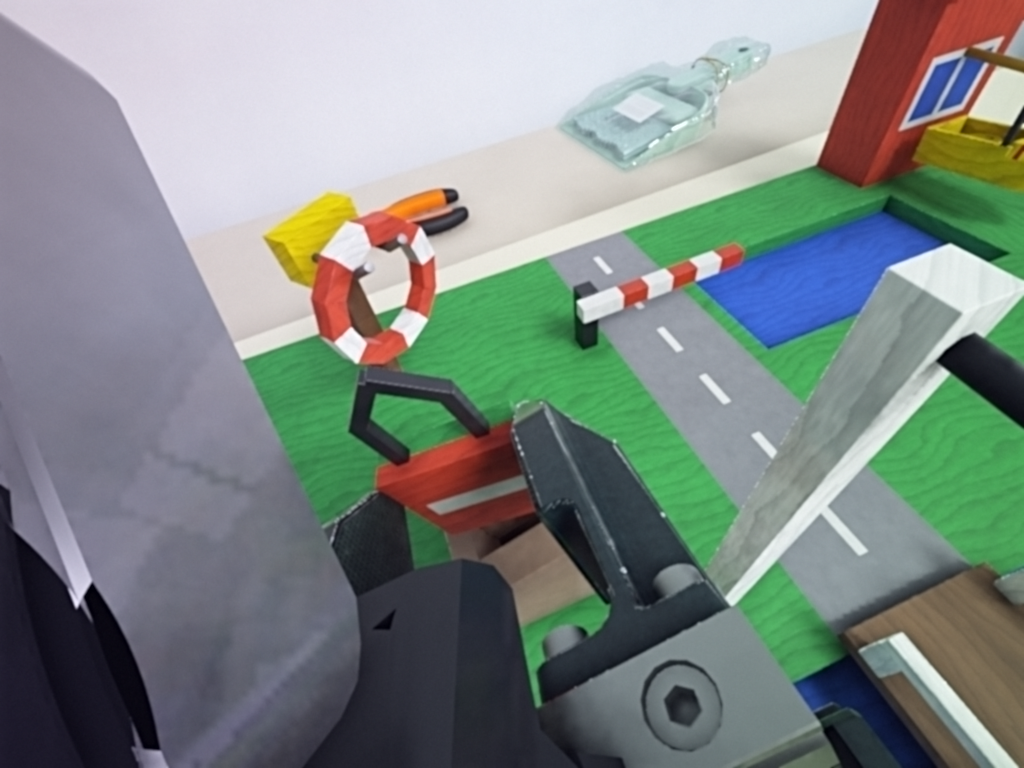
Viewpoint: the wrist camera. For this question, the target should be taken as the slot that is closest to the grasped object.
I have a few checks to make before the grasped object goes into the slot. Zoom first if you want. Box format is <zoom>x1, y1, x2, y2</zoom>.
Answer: <zoom>190, 260, 650, 720</zoom>
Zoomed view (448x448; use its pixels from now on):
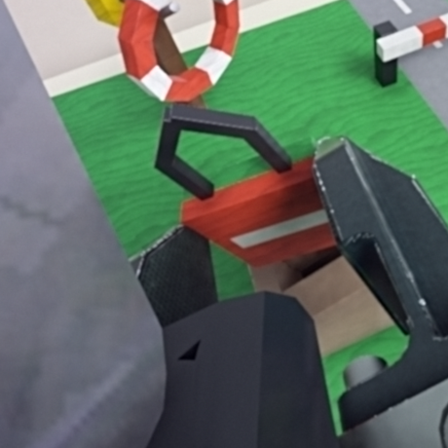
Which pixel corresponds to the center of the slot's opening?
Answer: [323, 244]
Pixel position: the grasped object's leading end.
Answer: [307, 234]
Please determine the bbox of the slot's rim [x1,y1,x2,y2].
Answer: [270, 197, 382, 292]
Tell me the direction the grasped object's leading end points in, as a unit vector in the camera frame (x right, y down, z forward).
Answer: [0.40, 0.55, 0.73]
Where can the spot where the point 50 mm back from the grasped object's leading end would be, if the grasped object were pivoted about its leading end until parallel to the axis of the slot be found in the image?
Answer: [205, 171]
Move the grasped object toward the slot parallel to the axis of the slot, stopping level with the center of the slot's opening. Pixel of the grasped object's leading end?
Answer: [325, 245]
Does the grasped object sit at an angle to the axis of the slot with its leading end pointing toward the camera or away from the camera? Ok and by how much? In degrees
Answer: 0°
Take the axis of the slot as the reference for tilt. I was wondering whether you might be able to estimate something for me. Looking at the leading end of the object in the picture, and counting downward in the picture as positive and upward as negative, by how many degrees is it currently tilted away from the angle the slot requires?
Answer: +5°
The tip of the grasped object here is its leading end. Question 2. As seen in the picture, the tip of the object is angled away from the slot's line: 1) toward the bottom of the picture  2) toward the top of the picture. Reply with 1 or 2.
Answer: 1
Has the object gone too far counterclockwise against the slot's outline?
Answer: No
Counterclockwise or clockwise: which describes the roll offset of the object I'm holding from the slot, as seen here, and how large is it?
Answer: Clockwise, 14°.
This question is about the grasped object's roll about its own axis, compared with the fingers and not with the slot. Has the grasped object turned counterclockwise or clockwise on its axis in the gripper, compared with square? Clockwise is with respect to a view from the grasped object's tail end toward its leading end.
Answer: Clockwise
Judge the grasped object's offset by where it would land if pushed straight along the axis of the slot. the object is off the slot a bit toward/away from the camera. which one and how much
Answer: toward, 0.8 mm
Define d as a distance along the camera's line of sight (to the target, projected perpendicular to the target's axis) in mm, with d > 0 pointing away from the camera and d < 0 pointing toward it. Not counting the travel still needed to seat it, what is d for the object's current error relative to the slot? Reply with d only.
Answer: -0.8
